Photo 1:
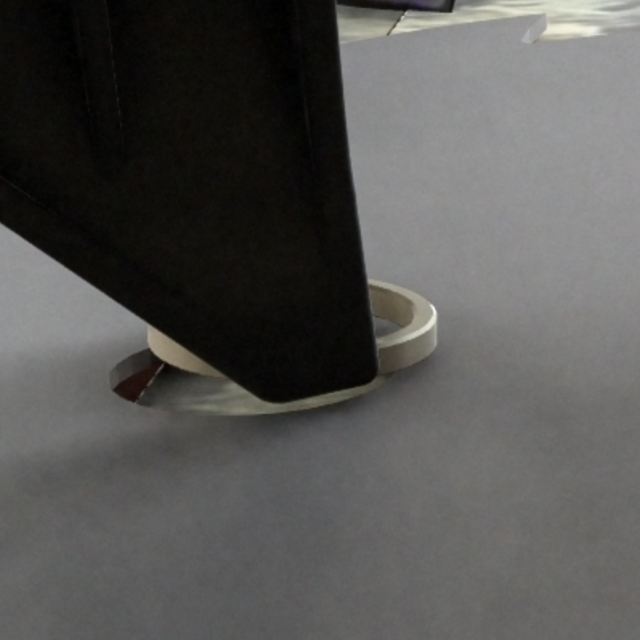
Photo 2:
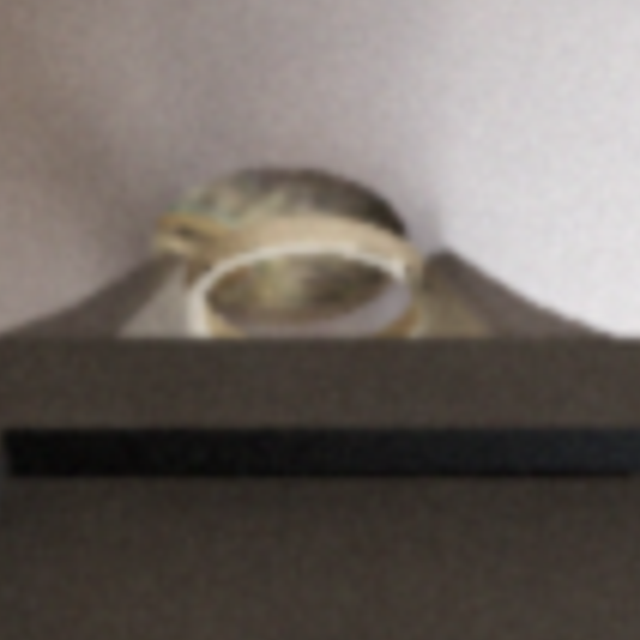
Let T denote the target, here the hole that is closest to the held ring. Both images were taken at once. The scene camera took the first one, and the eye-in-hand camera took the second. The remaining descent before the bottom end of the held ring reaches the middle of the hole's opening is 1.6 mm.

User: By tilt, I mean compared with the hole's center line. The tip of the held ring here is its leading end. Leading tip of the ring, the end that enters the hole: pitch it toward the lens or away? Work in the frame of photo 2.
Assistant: Away
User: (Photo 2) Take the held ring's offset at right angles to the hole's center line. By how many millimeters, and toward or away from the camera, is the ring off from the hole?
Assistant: 5 mm away from the camera.
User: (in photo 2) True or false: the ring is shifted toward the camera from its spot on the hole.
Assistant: False
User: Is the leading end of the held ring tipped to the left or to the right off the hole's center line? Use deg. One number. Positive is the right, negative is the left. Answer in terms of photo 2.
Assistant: 1
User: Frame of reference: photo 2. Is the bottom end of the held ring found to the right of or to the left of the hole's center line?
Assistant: right
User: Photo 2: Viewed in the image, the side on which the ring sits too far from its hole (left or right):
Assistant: Right
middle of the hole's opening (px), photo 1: (252, 370)
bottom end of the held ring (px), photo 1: (292, 342)
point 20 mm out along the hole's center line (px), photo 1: (241, 187)
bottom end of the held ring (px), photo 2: (308, 288)
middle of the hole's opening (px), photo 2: (280, 250)
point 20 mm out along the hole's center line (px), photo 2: (278, 423)
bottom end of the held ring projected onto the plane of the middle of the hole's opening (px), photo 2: (308, 275)
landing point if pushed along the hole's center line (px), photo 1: (293, 356)
